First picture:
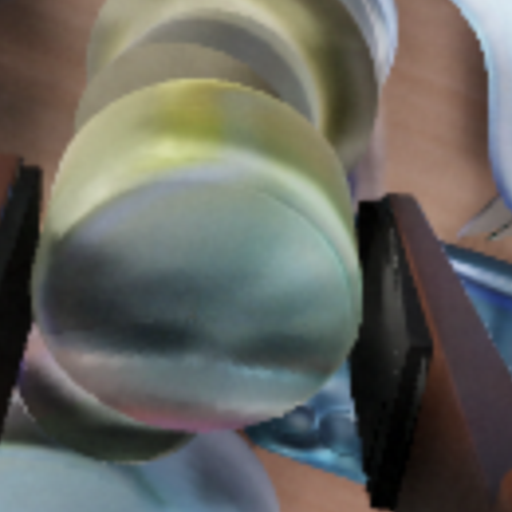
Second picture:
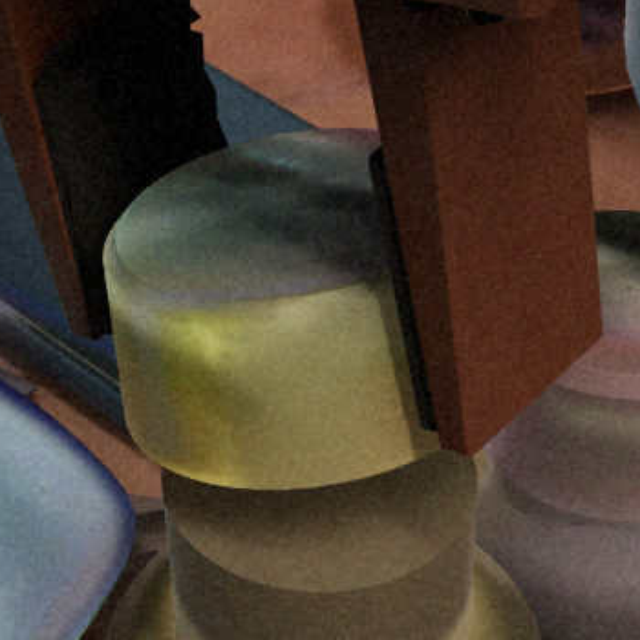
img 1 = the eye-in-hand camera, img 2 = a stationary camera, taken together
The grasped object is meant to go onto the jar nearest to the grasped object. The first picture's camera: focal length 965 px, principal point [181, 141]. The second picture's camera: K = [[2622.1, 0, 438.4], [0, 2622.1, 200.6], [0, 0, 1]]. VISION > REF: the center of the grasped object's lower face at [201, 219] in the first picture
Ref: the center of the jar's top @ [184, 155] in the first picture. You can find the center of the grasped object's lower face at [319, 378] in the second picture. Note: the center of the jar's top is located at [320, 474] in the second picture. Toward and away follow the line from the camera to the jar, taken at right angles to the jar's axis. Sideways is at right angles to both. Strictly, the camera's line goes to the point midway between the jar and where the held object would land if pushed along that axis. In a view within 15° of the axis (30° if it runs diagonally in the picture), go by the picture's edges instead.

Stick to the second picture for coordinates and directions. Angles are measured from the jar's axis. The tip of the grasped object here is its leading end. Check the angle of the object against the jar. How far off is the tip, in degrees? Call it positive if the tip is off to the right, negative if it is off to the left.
+7°
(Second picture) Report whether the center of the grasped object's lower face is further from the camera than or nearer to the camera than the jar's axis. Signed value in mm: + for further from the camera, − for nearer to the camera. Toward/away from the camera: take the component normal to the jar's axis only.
8.5
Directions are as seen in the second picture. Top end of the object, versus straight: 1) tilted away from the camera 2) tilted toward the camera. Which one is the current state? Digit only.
1
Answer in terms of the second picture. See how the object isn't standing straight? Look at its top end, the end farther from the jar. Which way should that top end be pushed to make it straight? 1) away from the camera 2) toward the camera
2
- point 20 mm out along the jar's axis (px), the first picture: [150, 211]
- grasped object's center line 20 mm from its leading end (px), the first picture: [197, 301]
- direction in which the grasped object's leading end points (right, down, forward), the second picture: [0.11, 0.89, 0.44]
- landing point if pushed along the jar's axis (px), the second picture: [320, 426]
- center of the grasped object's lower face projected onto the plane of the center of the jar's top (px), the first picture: [212, 197]
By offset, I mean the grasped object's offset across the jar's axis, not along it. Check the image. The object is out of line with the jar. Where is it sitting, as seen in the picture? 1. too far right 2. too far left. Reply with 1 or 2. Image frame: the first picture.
1
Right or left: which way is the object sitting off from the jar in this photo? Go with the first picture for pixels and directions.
right
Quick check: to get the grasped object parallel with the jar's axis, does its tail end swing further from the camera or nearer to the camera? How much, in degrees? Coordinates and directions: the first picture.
0°
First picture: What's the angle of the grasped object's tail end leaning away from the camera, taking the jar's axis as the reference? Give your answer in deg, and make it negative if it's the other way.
0
